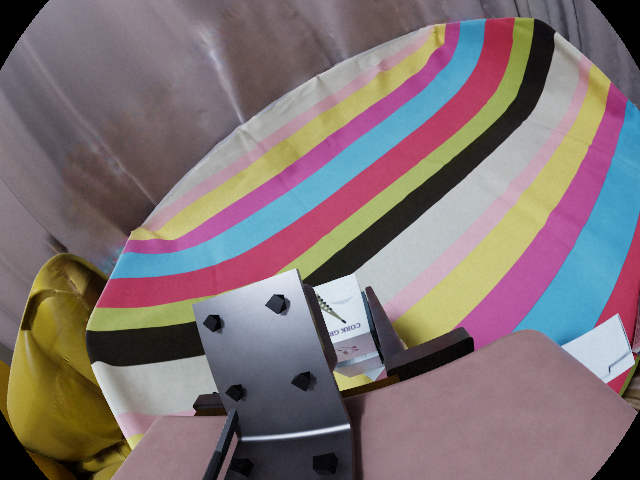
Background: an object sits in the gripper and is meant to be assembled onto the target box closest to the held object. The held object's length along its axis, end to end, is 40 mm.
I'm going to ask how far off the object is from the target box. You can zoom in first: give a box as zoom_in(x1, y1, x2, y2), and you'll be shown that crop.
zoom_in(260, 240, 400, 380)
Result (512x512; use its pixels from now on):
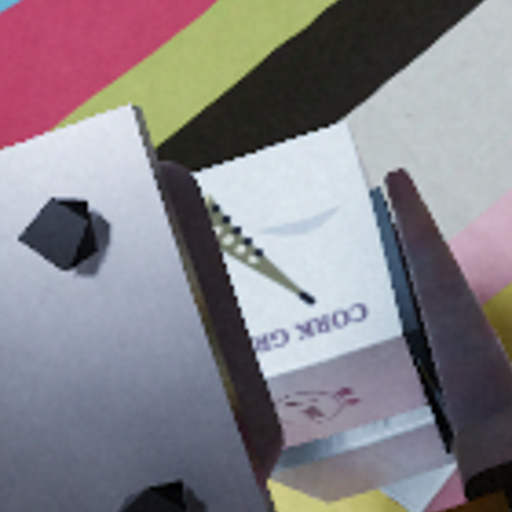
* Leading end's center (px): x=319, y=339
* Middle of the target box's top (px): x=331, y=344
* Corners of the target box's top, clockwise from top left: x=226, y=282, x=397, y=213, x=456, y=413, x=258, y=478
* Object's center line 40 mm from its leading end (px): x=257, y=255
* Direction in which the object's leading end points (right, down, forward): [0.33, 0.63, 0.70]
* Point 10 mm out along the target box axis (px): x=311, y=327
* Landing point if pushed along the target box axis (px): x=329, y=347
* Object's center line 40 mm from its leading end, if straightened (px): x=221, y=257

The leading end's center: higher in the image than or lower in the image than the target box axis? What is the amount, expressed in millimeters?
Lower, 1 mm

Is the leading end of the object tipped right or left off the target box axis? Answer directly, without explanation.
Left

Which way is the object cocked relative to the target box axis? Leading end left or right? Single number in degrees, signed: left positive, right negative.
9

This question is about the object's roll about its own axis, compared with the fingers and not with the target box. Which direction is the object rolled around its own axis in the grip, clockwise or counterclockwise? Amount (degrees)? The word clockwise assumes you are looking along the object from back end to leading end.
0 deg
